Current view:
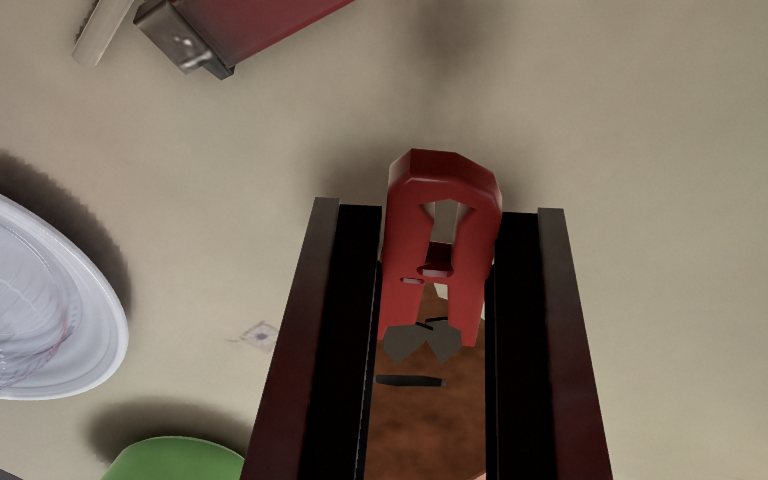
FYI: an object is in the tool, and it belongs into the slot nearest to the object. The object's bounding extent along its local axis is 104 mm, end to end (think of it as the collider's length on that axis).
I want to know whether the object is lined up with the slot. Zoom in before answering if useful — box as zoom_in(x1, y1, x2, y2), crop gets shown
zoom_in(210, 70, 620, 480)
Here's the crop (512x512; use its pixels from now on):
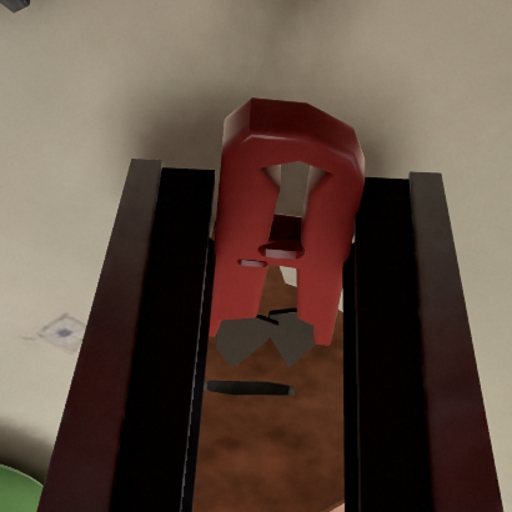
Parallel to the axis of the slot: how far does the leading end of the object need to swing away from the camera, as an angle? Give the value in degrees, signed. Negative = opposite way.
-19
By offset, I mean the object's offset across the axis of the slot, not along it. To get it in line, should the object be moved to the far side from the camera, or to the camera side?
To the far side from the camera, 5.4 mm.
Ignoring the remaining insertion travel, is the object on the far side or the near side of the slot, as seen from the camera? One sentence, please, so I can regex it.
It is on the near side.
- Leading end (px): [260, 366]
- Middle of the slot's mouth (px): [248, 388]
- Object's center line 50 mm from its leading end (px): [275, 286]
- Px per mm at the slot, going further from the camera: 3.6
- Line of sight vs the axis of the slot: 33°
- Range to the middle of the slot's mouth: 22.7 cm
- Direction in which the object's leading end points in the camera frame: [-0.01, 0.42, 0.91]
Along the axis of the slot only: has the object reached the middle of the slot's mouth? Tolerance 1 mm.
No
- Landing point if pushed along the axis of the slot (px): [253, 409]
